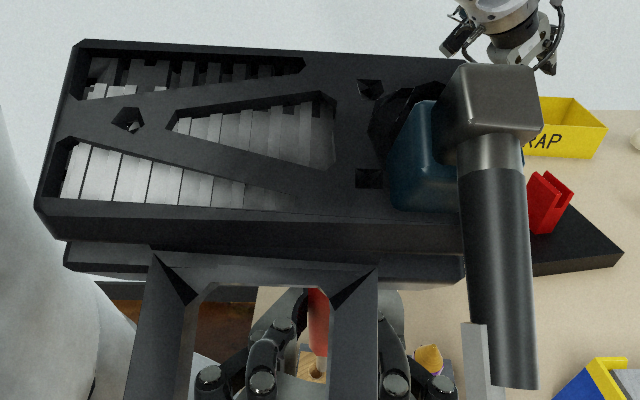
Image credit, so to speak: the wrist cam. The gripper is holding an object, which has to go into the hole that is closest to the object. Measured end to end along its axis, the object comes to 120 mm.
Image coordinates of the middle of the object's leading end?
(322, 366)

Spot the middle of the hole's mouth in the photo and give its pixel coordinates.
(316, 370)

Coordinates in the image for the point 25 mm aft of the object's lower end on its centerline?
(322, 352)

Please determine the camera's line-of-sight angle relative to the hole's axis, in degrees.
25

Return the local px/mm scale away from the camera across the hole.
1.3

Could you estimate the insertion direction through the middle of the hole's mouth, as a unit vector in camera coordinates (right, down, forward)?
[-0.01, 0.78, 0.63]

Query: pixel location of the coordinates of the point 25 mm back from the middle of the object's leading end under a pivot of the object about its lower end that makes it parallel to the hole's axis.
(322, 349)

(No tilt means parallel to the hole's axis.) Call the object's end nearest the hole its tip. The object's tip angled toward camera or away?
away

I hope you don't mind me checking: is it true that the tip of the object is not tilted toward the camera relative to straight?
Yes

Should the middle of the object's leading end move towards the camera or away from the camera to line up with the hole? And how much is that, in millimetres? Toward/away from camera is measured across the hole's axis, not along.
8 mm away

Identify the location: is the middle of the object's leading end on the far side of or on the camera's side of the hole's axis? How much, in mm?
8 mm to the camera's side

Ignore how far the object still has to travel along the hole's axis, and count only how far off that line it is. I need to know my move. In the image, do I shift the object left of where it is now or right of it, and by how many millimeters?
Left of it, 4 mm
